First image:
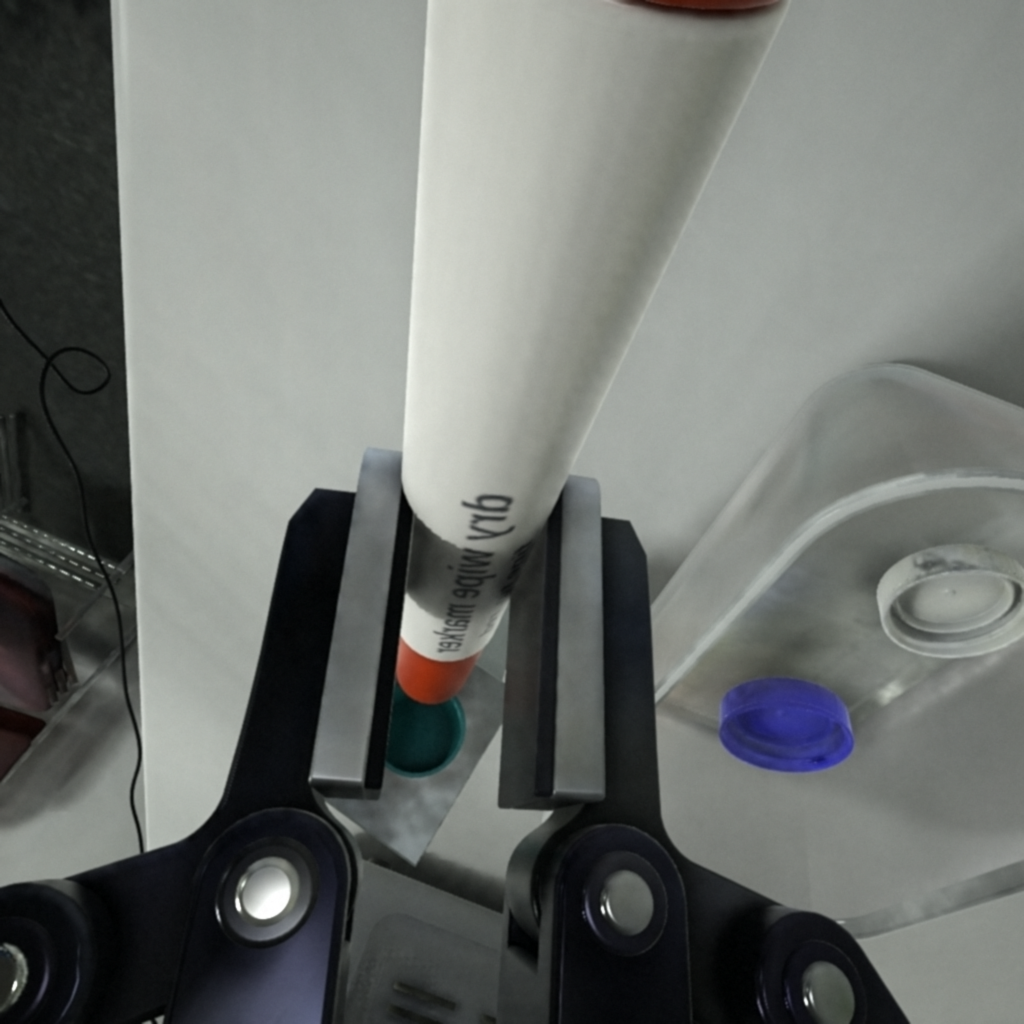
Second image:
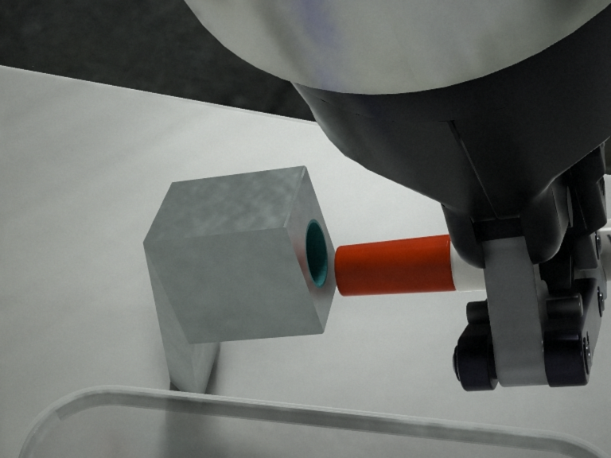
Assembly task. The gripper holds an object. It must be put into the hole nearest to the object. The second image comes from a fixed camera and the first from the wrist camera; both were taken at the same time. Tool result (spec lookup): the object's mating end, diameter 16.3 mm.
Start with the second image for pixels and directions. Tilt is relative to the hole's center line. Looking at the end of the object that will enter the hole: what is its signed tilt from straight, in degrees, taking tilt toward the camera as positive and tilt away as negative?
3.4°
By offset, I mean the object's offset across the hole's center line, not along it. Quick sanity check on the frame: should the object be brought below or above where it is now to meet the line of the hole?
Above
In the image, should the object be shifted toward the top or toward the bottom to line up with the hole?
Toward the top
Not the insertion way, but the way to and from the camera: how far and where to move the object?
10.1 mm closer to the camera
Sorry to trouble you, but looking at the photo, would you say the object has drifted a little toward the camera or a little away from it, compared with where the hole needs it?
away
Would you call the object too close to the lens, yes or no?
No
